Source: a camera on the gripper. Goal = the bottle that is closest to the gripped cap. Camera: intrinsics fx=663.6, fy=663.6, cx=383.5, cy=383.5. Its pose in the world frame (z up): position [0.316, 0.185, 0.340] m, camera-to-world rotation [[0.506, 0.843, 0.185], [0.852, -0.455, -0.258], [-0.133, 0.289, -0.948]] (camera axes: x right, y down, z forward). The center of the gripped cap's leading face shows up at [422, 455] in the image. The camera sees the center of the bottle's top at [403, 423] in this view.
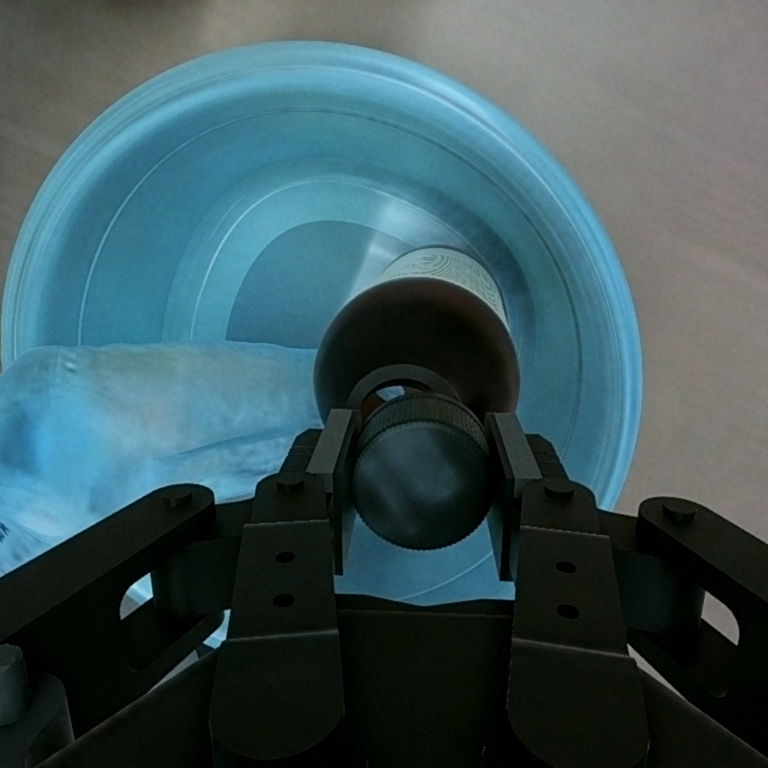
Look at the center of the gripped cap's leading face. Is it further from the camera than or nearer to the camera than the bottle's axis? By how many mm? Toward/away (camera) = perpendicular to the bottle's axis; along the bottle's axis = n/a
2.3 mm nearer

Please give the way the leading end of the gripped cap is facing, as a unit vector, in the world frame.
[-0.03, -0.07, -1.00]

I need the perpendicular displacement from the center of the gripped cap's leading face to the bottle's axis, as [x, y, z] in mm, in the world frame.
[-2.7, -6.2, 0.0]

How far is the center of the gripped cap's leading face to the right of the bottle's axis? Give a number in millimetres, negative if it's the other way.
6.4

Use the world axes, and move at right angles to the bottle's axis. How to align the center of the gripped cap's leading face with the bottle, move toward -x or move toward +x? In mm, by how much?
2.7 mm -x

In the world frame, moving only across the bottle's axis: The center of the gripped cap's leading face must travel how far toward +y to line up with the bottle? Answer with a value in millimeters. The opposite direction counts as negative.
-6.2

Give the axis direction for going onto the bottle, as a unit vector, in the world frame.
[0.00, 0.00, -1.00]

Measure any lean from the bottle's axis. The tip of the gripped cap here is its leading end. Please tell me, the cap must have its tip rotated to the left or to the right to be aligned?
To the right.

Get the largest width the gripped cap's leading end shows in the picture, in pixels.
134

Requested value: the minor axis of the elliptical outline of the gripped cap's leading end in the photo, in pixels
123

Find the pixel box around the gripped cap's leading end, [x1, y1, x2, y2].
[355, 391, 489, 515]

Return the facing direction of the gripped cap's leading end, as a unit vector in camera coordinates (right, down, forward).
[0.06, -0.29, 0.96]

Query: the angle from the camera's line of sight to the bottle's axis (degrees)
21

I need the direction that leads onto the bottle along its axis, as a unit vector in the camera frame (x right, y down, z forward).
[0.13, -0.29, 0.95]

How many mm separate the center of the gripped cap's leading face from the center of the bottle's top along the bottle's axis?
22.6 mm

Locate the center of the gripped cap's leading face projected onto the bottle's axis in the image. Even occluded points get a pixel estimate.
[393, 457]

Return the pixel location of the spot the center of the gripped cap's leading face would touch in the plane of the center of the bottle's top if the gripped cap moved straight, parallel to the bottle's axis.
[429, 421]

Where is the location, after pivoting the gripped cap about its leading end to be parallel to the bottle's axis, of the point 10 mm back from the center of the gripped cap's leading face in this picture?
[418, 473]

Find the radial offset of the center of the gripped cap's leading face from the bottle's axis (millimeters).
6.8
